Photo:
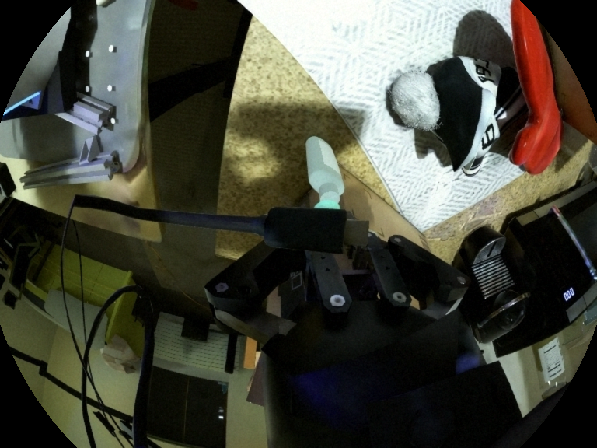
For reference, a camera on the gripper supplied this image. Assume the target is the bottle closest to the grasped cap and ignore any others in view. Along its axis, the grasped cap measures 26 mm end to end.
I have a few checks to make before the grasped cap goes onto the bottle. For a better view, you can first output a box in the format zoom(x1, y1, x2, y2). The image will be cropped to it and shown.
zoom(280, 160, 380, 260)
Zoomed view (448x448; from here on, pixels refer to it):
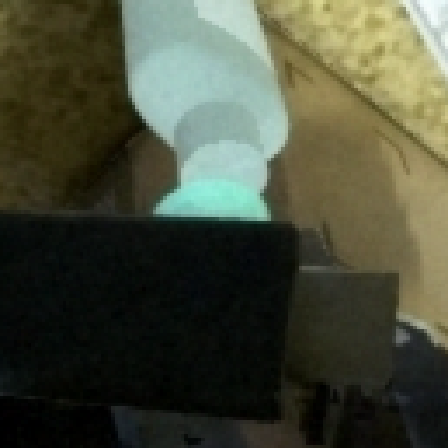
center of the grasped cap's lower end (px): [209, 224]
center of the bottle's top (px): [224, 176]
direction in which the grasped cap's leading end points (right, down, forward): [-0.02, -0.73, 0.68]
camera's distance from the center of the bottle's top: 19.0 cm
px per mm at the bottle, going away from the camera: 3.9
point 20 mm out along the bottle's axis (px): [237, 248]
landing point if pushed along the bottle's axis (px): [202, 180]
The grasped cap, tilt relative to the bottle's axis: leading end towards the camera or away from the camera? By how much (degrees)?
1 deg towards
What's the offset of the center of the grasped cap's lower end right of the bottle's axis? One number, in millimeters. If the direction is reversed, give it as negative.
-4.3
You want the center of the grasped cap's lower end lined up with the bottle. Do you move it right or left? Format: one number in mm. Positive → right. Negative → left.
4.3
